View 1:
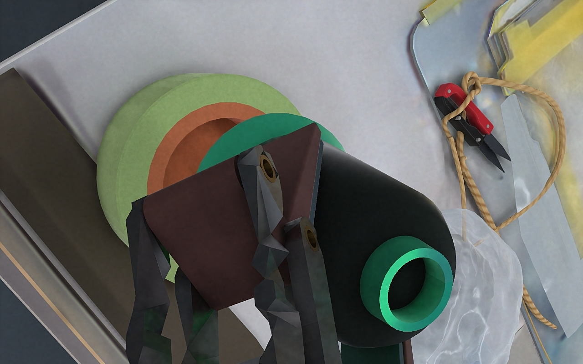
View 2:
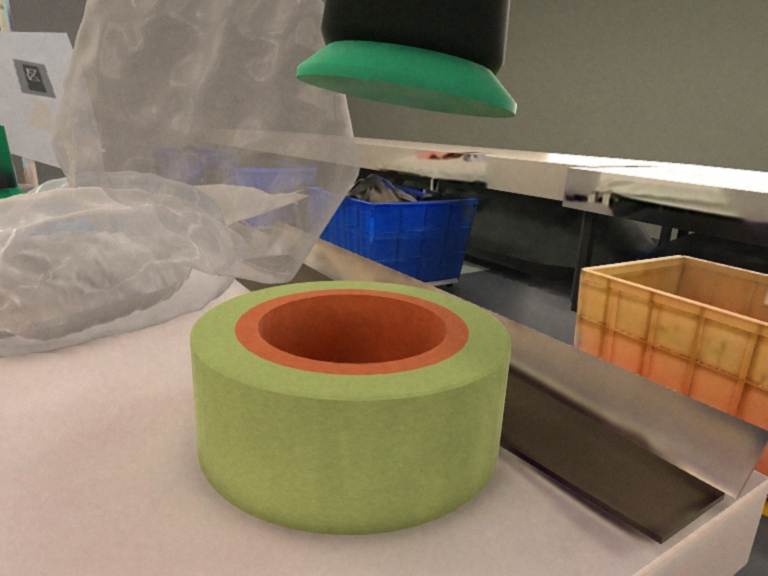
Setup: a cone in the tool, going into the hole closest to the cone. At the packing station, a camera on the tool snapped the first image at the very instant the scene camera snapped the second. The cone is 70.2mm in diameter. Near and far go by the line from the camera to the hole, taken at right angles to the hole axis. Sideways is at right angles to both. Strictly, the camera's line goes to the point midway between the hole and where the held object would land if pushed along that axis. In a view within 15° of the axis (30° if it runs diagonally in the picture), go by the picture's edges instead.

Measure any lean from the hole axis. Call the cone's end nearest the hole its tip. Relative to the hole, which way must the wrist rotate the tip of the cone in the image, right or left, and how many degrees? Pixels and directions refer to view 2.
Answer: Right, 7 degrees
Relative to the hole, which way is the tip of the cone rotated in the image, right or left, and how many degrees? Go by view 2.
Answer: Left, 7 degrees
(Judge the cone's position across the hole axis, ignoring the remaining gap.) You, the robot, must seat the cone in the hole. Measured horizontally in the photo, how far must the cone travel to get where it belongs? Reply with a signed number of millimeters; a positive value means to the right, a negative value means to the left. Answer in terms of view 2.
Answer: -14.9 mm
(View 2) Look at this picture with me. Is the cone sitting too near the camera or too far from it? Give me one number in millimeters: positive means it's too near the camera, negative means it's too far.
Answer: +8.4 mm
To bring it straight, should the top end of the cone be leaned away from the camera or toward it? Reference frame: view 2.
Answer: Lean it 2 degrees toward the camera.
